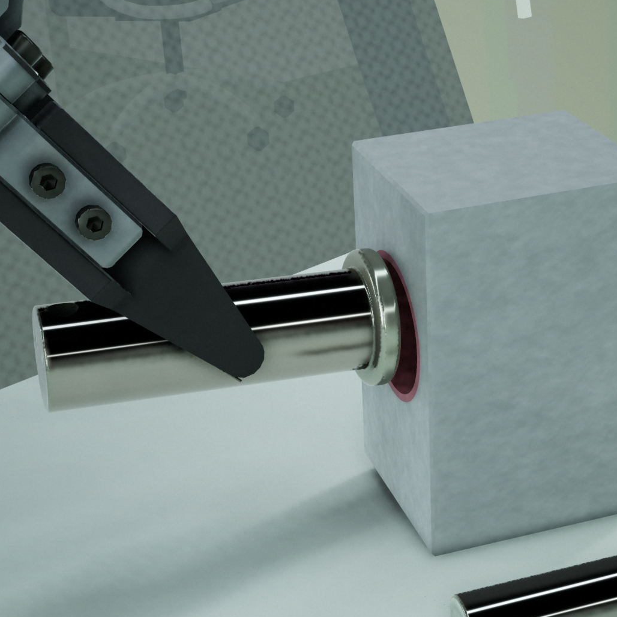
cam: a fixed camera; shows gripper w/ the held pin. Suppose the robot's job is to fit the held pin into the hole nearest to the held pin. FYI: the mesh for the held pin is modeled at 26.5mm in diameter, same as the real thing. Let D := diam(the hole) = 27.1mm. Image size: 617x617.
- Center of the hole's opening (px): [392, 326]
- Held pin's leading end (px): [379, 315]
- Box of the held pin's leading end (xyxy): [357, 247, 402, 383]
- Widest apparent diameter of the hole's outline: 138 px
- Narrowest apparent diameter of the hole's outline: 40 px
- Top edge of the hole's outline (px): [380, 258]
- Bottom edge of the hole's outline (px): [405, 394]
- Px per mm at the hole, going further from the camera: 1.5
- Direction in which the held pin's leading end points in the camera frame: [0.95, -0.12, 0.29]
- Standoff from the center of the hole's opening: 3.3 mm
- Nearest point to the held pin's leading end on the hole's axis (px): [376, 329]
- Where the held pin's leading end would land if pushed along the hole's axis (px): [395, 312]
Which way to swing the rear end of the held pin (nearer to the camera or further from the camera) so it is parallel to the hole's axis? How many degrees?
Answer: Further, 1°
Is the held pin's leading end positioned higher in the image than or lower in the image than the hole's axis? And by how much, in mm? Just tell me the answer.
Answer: Higher, 2.5 mm
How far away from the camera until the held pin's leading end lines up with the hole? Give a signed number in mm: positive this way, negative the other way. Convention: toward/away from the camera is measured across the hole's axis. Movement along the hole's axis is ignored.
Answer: 3.4
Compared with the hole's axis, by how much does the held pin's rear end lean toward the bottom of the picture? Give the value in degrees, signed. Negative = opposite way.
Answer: -3
